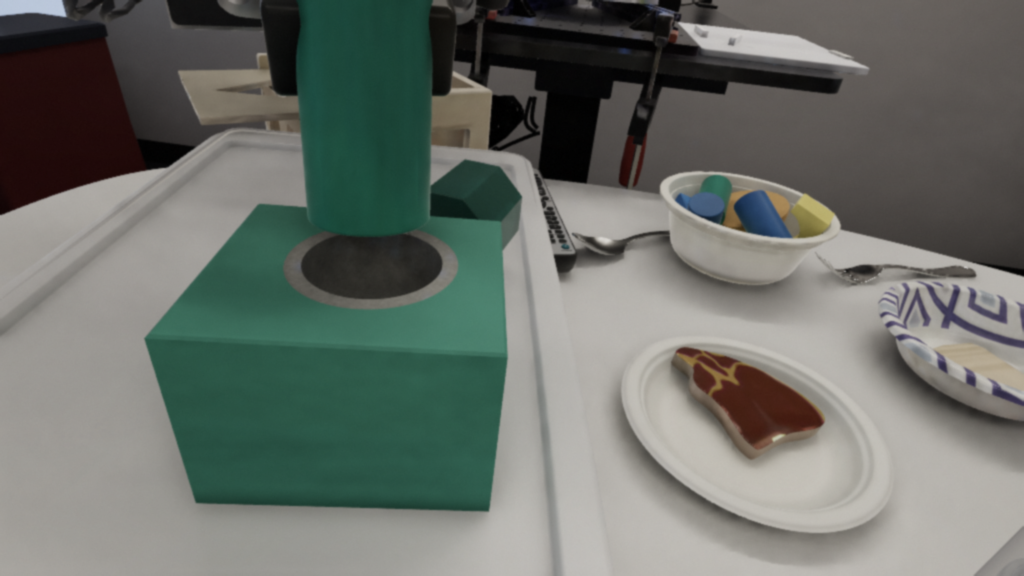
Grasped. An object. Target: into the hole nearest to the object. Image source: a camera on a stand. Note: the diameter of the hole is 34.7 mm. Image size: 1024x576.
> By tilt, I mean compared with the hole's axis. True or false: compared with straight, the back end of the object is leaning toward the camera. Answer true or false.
false
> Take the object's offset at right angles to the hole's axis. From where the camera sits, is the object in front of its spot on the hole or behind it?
behind
